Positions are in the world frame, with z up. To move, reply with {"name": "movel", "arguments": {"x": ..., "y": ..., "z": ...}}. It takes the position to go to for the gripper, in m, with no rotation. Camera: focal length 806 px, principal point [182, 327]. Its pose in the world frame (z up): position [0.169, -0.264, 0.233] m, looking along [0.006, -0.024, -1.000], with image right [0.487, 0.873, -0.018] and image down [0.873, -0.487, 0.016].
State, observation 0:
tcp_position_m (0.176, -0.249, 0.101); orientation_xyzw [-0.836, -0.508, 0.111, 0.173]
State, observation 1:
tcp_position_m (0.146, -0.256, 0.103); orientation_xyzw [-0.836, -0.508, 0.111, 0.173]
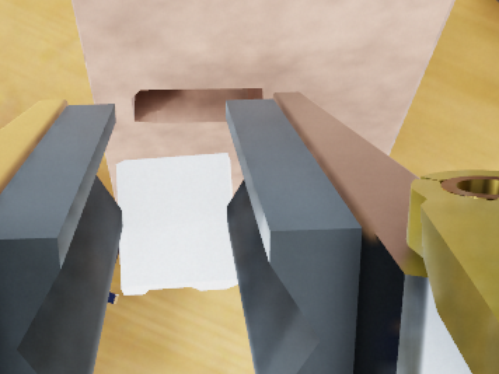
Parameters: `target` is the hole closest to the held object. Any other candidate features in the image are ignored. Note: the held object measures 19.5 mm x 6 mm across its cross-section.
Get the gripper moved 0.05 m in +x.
{"name": "movel", "arguments": {"x": 0.196, "y": -0.256, "z": 0.103}}
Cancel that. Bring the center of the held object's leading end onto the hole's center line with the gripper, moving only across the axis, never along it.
{"name": "movel", "arguments": {"x": 0.150, "y": -0.253, "z": 0.098}}
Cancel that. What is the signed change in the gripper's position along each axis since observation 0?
(-0.030, -0.007, 0.002)
